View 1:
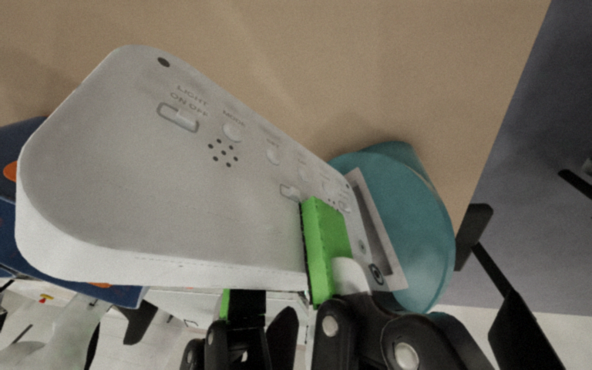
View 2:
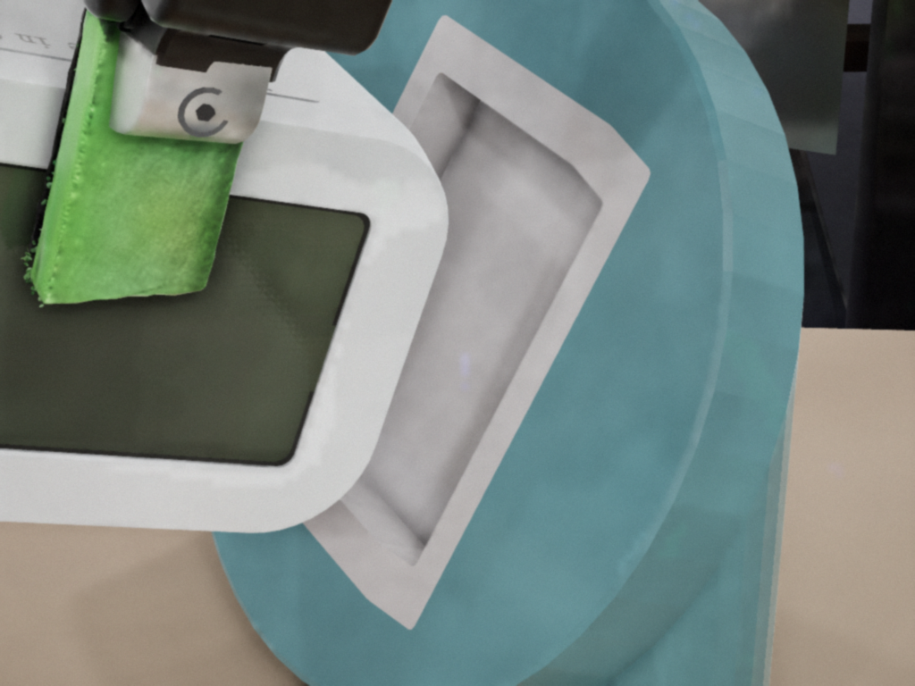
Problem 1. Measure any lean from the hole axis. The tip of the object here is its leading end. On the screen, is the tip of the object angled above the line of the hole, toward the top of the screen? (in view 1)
No

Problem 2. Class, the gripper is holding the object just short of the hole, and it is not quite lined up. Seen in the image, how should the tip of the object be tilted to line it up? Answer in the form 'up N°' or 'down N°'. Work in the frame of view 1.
up 11.1°

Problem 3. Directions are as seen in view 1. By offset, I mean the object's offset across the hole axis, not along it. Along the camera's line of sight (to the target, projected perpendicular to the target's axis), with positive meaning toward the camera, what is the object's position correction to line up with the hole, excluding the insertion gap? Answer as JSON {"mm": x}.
{"mm": -2.0}

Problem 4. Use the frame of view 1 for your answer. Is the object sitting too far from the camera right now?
No

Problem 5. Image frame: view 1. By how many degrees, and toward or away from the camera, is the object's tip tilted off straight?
3.5 degrees, away from the camera.

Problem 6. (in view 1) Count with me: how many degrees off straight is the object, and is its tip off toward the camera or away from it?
3.5 degrees, away from the camera.

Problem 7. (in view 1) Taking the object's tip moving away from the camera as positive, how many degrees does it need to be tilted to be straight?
-3.5°

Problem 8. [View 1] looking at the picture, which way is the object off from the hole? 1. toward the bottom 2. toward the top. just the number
1

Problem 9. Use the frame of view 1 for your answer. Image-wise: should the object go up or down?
Up

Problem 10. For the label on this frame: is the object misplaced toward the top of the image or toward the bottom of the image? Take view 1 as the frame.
Bottom
